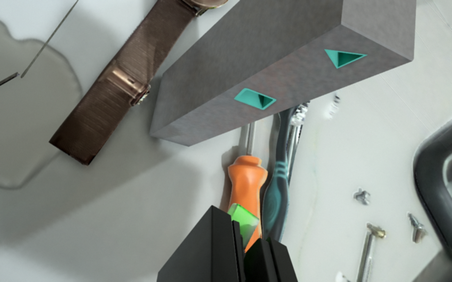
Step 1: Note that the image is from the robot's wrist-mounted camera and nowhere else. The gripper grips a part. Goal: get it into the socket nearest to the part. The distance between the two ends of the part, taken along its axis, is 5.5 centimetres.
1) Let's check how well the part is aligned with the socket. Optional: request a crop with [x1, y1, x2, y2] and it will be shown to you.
[150, 42, 390, 282]
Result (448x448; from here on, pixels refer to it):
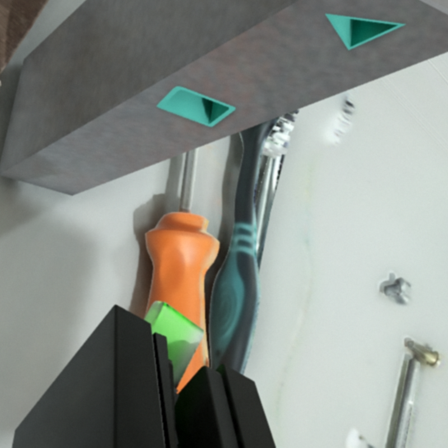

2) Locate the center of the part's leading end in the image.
(180, 312)

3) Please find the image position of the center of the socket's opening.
(195, 107)

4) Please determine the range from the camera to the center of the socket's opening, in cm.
13.1 cm

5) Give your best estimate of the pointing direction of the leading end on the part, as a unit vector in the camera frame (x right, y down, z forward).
[0.48, -0.84, 0.26]

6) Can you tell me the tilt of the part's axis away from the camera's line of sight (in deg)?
82°

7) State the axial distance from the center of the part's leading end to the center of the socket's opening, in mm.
36 mm

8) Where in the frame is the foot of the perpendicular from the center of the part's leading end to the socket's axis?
(163, 309)

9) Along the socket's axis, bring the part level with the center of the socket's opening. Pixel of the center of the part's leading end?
(211, 111)

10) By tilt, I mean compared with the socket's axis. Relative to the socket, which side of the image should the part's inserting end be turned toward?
Left

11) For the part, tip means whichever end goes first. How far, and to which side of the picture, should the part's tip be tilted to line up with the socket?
19° to the left

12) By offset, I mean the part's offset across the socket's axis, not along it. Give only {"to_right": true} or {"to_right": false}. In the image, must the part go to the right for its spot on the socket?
{"to_right": false}

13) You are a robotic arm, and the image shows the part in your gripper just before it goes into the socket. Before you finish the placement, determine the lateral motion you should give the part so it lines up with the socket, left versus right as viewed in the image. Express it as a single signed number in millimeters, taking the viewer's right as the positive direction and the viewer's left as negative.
-3 mm

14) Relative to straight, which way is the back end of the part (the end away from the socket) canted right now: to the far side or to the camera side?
Camera side

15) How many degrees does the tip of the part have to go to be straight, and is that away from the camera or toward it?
2°, toward the camera

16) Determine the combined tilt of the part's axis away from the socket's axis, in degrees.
19°
